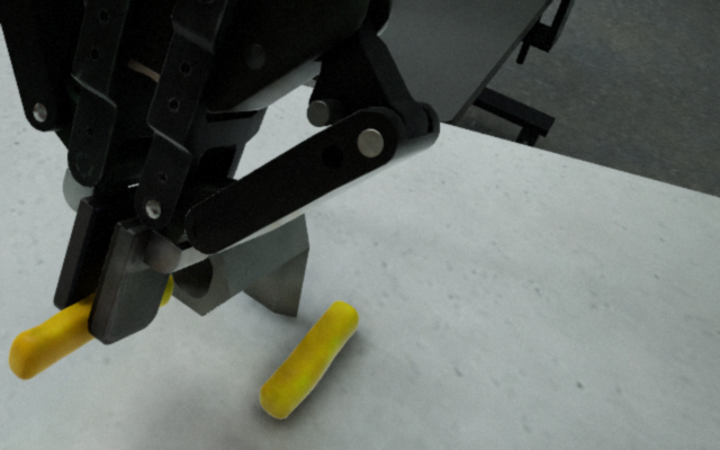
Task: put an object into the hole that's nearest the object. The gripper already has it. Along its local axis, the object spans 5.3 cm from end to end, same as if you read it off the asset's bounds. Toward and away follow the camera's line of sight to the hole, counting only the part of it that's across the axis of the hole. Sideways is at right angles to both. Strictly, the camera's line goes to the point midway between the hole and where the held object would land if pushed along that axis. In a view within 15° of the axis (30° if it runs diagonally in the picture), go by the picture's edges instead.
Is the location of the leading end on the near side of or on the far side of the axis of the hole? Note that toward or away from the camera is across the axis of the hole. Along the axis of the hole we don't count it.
Far side
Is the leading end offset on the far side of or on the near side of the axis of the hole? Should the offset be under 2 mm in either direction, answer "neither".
Far side
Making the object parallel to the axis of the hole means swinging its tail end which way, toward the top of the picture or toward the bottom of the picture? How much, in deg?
Down, 1 degree
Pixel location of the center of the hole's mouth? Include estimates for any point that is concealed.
(191, 270)
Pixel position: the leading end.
(164, 282)
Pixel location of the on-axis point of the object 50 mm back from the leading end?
(26, 354)
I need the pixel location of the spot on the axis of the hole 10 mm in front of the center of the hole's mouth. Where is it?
(169, 283)
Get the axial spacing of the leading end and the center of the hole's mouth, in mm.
3.8 mm
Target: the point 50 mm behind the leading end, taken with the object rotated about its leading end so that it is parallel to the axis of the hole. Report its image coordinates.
(28, 357)
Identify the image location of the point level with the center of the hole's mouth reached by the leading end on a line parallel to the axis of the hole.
(172, 277)
